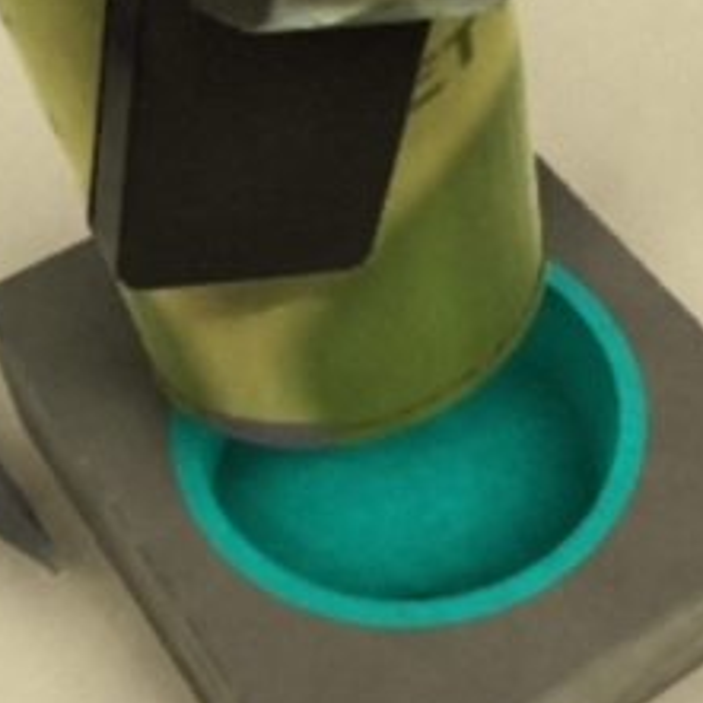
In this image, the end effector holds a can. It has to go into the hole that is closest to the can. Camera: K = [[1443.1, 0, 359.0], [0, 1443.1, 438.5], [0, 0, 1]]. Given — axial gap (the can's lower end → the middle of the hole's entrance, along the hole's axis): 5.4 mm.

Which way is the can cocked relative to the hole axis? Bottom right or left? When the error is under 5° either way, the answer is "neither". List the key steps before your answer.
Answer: Bottom at [340, 281]
10 mm back along its center line: [321, 213]
If it were straight, that would be at [339, 219]
The difference has a component of 18.6 px left
At about 10.15 px/mm, that's 18.6 / 10.15 = 1.8 mm
Its back end leans asin(1.8 / 10) = 10° that way, so its bottom points right
=> Right
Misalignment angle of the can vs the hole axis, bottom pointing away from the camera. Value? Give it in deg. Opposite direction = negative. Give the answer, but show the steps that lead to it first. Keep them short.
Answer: Bottom at [340, 281]
10 mm back along its center line: [321, 213]
If it were straight, that would be at [339, 219]
The difference has a component of 7.8 px farther from the camera
At about 7.94 px/mm, that's 7.8 / 7.94 = 1.0 mm
Its back end leans asin(1.0 / 10) = 6° that way, so its bottom points closer to the camera
=> -6
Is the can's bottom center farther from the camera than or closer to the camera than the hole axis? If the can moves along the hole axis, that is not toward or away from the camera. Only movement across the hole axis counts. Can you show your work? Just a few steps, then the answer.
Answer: Bottom at [340, 281], hole at [407, 407]
Gap along the axis ≈ 5.4 mm
Pushed straight in, it lands at [341, 311]
Its miss has a component of 94.9 px farther from the camera
Scale that way ≈ 7.9 px/mm
Offset = 94.9 / 7.9 = 12.0 mm
=> Farther
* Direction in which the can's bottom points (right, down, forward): [0.18, 0.59, 0.79]
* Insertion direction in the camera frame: [0.00, 0.51, 0.86]
